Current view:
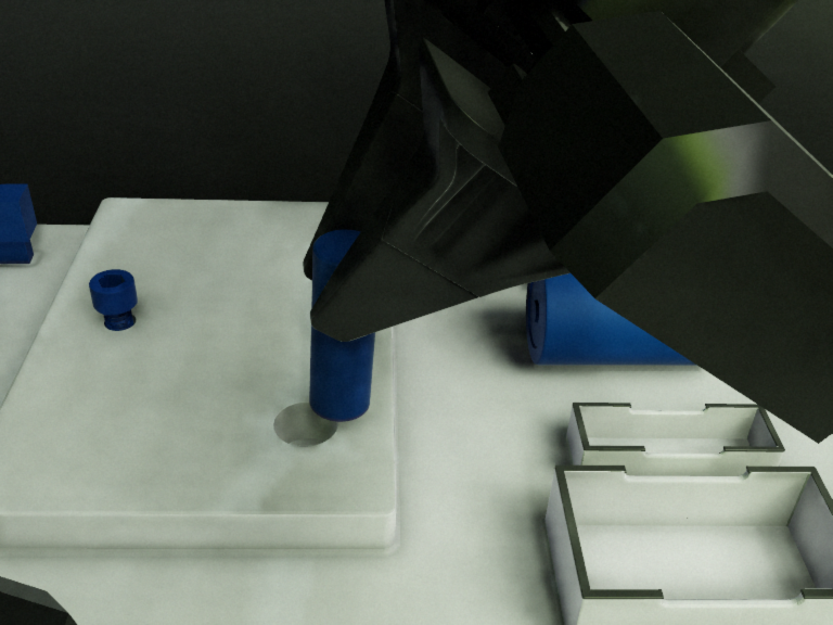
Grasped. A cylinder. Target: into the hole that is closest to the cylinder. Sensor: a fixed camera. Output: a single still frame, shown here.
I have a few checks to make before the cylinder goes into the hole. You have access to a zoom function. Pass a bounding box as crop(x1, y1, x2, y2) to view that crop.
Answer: crop(210, 280, 420, 490)
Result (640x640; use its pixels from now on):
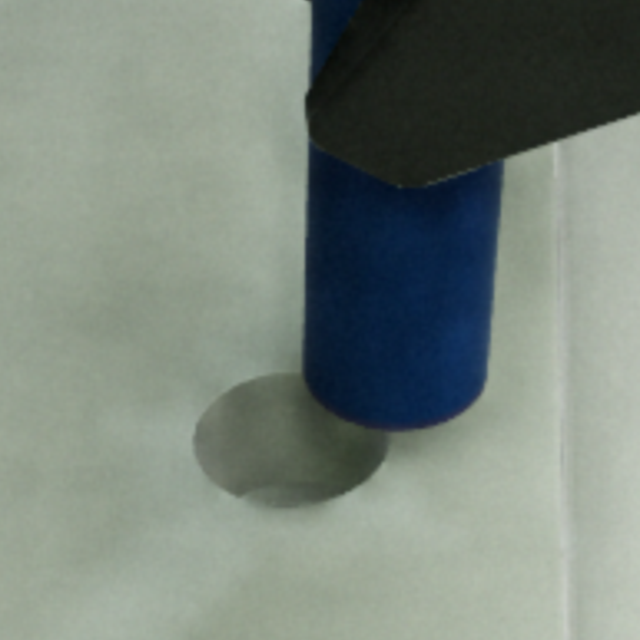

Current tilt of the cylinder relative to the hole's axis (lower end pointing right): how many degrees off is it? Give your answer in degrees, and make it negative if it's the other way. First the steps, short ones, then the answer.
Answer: Lower end at [395, 371]
20 mm back along its center line: [404, 193]
If it were straight, that would be at [393, 192]
The difference has a component of 11.1 px right
At about 12.11 px/mm, that's 11.1 / 12.11 = 0.9 mm
Its tail end leans asin(0.9 / 20) = 3° that way, so its lower end points left
So: -3

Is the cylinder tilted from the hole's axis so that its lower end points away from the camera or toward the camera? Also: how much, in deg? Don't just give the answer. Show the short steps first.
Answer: If it were straight, the cylinder would be seen about 48° from end-on
It's seen about 47° from end-on
Its tail end leans 48 - 47 = 1° toward the camera, so its lower end points away from the camera
So: Away, 1 deg

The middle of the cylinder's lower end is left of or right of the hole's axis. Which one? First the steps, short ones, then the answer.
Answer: Lower end at [395, 371], hole at [292, 435]
Gap along the axis ≈ 4.5 mm
Pushed straight in, it lands at [395, 408]
Its miss has a component of 104.4 px right
Scale that way ≈ 11.5 px/mm
Offset = 104.4 / 11.5 = 9.1 mm
So: Right

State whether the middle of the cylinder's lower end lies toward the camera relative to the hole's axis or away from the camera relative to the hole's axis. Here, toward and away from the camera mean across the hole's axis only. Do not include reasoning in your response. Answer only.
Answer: Away

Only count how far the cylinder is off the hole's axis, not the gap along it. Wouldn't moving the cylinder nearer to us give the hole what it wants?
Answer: Yes
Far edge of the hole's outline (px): [291, 370]
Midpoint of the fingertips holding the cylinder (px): [350, 92]
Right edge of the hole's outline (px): [389, 432]
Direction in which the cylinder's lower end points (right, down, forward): [-0.09, 0.80, 0.60]
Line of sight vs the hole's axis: 47 deg
